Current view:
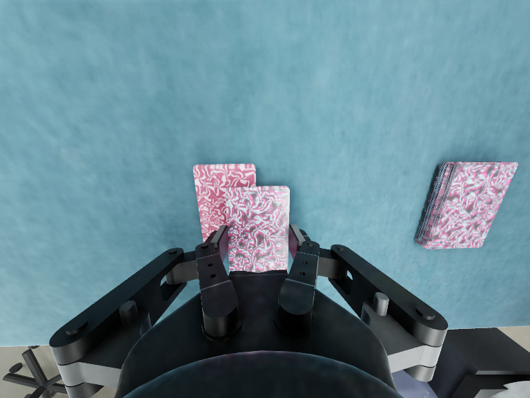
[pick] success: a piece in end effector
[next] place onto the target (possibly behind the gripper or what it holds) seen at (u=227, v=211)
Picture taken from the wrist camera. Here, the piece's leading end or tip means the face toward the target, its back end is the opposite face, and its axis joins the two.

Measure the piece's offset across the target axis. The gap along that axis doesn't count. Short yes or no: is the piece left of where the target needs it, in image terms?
No
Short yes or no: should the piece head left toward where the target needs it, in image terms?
Yes
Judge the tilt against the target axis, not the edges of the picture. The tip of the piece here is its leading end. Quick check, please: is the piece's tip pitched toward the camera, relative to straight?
No
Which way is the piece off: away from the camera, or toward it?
away
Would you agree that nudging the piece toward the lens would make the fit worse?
No
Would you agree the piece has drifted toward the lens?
No
